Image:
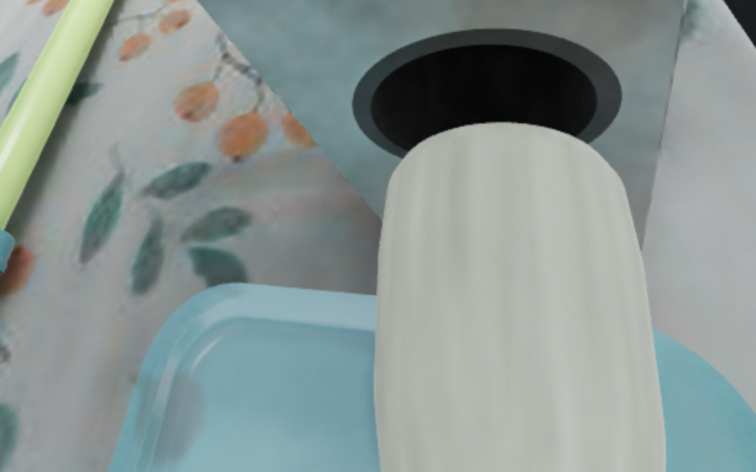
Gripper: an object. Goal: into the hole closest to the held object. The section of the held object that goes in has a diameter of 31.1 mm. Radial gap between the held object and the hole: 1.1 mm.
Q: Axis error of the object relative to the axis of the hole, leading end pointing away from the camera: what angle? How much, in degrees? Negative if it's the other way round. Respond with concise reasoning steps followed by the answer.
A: Leading end at [496, 173]
30 mm back along its center line: [505, 408]
If it were straight, that would be at [509, 410]
The difference has a component of 1.4 px towards the camera
At about 0.77 px/mm, that's 1.4 / 0.77 = 1.8 mm
Its back end leans asin(1.8 / 30) = 3° that way, so its leading end points away from the camera
So: 3
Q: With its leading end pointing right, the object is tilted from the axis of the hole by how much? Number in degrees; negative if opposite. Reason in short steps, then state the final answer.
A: Leading end at [496, 173]
30 mm back along its center line: [505, 408]
If it were straight, that would be at [509, 410]
The difference has a component of 3.6 px left
At about 9.69 px/mm, that's 3.6 / 9.69 = 0.4 mm
Its back end leans asin(0.4 / 30) = 1° that way, so its leading end points right
So: 1
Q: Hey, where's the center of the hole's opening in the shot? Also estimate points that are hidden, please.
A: [476, 114]
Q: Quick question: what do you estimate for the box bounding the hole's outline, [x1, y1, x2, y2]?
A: [371, 44, 597, 164]
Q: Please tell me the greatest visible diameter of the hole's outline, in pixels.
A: 226 px
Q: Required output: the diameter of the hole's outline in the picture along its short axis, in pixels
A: 119 px
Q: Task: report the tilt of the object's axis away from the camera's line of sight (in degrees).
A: 59°
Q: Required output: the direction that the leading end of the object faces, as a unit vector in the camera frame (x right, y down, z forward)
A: [0.18, -0.81, 0.56]
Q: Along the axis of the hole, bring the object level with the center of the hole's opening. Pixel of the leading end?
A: [493, 112]
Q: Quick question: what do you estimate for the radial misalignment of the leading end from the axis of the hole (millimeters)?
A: 2.5 mm
